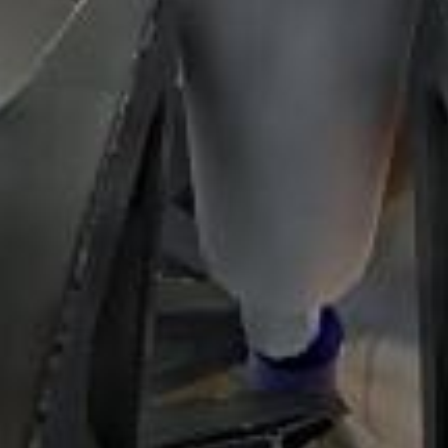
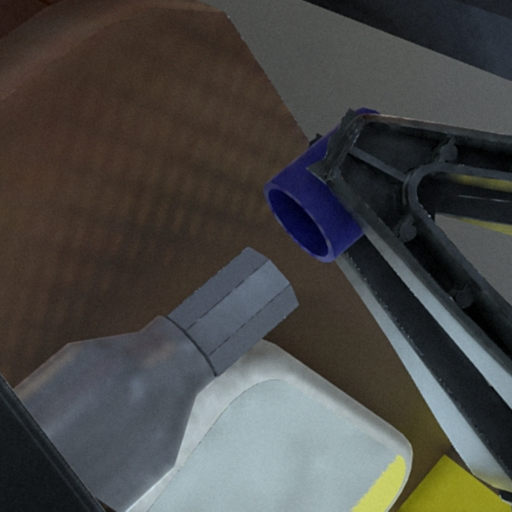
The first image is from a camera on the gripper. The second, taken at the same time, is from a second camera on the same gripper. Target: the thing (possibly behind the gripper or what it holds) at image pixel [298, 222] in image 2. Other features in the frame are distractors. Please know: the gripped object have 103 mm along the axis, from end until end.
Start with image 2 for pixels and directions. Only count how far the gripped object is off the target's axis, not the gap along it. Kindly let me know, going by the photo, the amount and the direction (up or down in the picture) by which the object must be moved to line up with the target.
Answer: Up, 4.3 mm
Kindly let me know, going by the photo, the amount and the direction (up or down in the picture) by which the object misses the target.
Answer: Down, 4.3 mm
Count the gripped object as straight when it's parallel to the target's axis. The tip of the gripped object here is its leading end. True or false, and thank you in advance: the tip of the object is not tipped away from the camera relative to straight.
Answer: False
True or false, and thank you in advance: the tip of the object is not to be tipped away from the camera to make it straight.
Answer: True
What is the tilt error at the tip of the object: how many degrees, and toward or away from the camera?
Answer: 4° away from the camera
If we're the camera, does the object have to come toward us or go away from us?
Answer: away from us
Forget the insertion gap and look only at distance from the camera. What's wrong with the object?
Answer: Too close to the camera.
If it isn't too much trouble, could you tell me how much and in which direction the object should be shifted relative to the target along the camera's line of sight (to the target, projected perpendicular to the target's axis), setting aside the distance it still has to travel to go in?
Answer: 3.3 mm away from the camera
